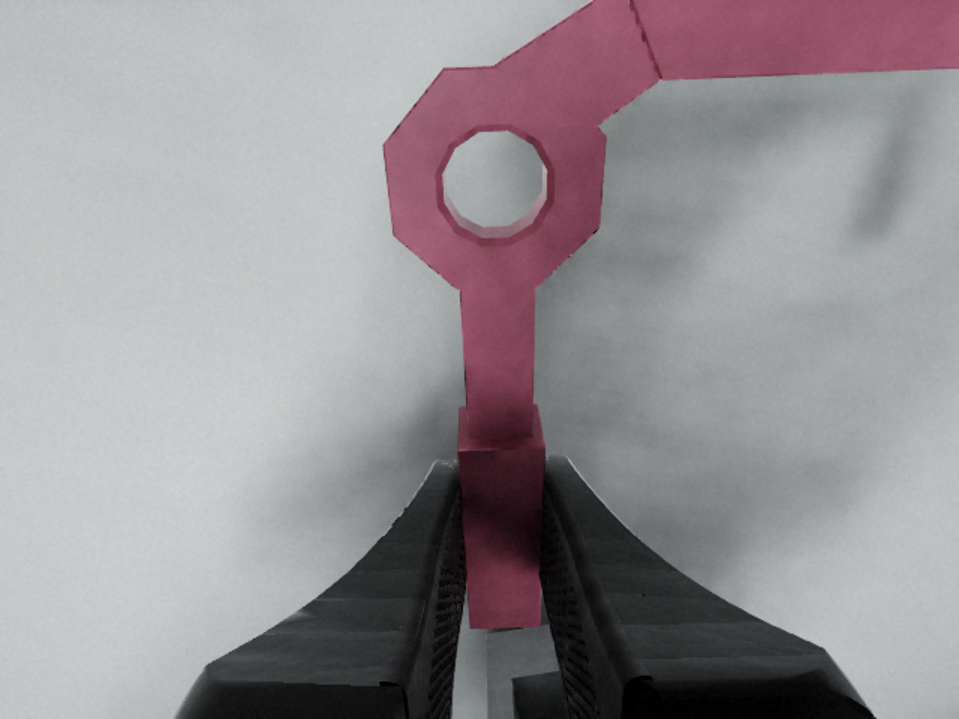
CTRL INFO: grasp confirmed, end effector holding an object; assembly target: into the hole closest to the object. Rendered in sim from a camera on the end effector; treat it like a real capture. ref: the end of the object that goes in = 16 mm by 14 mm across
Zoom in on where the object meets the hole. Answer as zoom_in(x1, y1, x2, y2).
zoom_in(260, 269, 710, 719)
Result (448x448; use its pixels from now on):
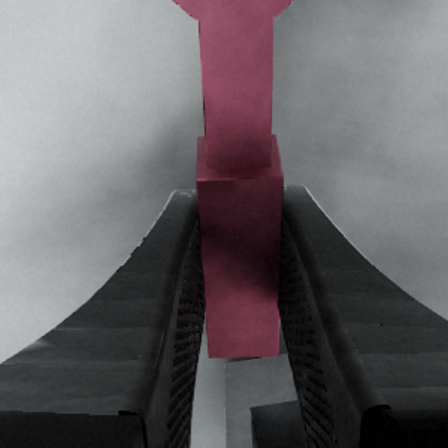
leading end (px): (242, 331)
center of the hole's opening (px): (284, 425)
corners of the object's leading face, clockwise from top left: (208, 307), (272, 305), (278, 357), (208, 359)
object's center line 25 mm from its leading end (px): (240, 256)
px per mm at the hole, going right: 4.0
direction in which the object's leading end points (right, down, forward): [0.04, 0.87, 0.50]
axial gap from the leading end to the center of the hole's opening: 27 mm
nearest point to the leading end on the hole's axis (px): (267, 328)
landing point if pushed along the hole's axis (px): (260, 427)

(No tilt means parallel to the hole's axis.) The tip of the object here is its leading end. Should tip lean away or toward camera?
toward

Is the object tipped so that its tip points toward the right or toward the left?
Its tip points toward the left.

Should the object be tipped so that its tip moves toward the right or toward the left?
Its tip should move toward the right.

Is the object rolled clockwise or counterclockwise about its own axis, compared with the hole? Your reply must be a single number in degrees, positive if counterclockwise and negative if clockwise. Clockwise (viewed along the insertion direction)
-2

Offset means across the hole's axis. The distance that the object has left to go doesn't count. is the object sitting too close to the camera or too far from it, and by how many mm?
too far from the camera, 1 mm

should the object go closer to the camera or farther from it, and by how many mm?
closer to the camera, 1 mm
